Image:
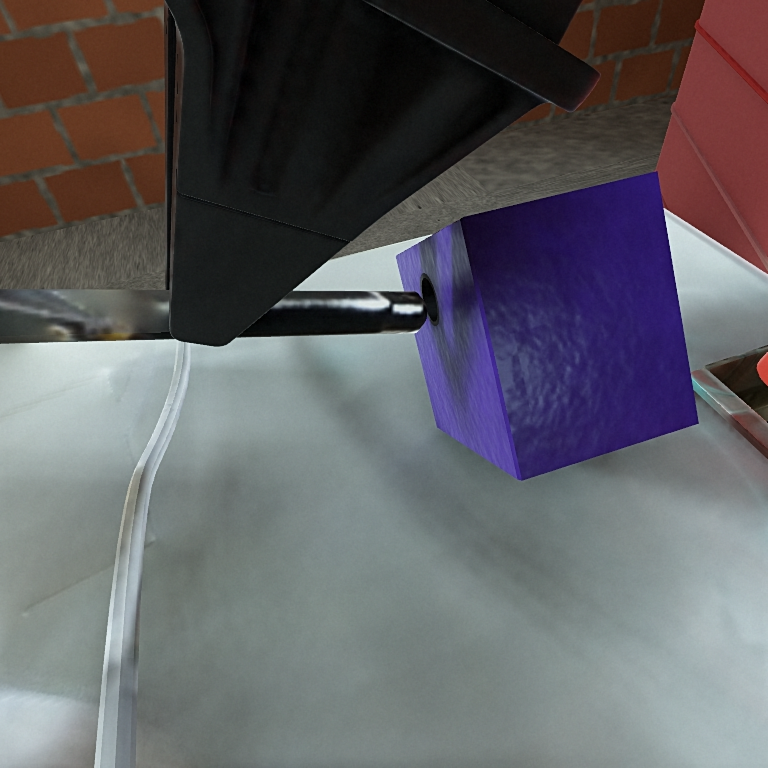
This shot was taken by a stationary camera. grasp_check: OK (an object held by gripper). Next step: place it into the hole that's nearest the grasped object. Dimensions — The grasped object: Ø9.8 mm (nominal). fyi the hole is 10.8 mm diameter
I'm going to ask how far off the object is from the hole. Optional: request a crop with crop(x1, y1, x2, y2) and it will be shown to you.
crop(250, 250, 470, 470)
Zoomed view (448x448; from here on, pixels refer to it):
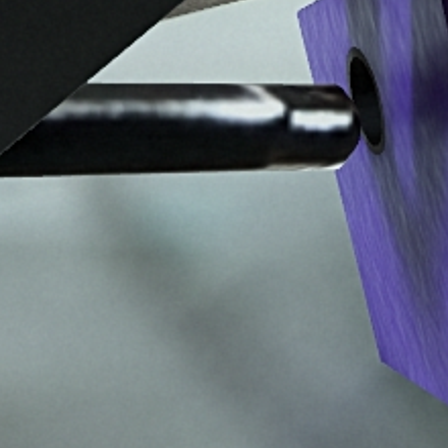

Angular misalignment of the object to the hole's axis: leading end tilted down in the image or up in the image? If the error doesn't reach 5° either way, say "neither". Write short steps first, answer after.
Leading end at (349, 126)
30 mm back along its center line: (98, 129)
If it were straight, that would be at (101, 192)
The difference has a component of 60.2 px up in the image
At about 9.12 px/mm, that's 60.2 / 9.12 = 6.6 mm
Its rear end leans asin(6.6 / 30) = 13° that way, so its leading end points down in the image
=> down

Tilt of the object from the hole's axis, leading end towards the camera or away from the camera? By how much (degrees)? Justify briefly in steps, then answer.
If it were straight, the object would be seen about 75° from end-on
It's seen about 64° from end-on
Its rear end leans 75 - 64 = 11° towards the camera, so its leading end points away from the camera
=> away, 11°

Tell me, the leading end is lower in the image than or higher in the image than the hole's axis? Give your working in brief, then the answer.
Leading end at (349, 126), hole at (365, 101)
Gap along the axis ≈ 3.0 mm
Pushed straight in, it lands at (373, 120)
Its miss has a component of 20.5 px down in the image
Scale that way ≈ 8.49 px/mm
Offset = 20.5 / 8.49 = 2.4 mm
=> lower
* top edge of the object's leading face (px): (347, 88)
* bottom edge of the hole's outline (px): (376, 146)
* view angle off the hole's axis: 74°
